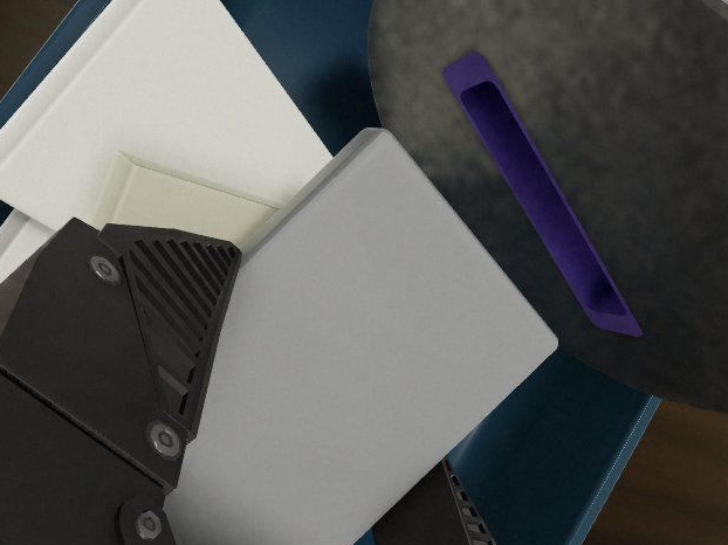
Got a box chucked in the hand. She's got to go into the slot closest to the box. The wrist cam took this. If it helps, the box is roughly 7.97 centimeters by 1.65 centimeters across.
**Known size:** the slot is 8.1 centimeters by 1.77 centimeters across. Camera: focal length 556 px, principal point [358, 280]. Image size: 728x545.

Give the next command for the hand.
Swing the box's tail end 3° up in the image and 12° towards the camera, pivoting on its leading end. Twist it 5° counterclockwise, as seen from its tail end. Shift the box 7 mm down in the image and 10 mm away from the camera. Then push it straight in.
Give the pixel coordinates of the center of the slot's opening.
[545, 207]
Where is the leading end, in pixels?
[471, 239]
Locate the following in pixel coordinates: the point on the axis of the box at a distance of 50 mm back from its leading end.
[335, 371]
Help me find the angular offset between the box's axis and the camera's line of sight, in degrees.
79°
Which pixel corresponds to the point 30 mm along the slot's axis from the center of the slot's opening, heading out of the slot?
[471, 272]
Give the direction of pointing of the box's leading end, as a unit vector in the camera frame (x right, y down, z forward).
[0.72, -0.69, 0.00]
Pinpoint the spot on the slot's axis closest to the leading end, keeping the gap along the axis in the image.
[477, 267]
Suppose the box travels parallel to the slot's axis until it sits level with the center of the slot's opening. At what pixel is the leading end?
[543, 177]
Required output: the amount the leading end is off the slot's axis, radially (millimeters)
12 mm
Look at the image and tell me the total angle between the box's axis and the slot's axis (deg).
13°
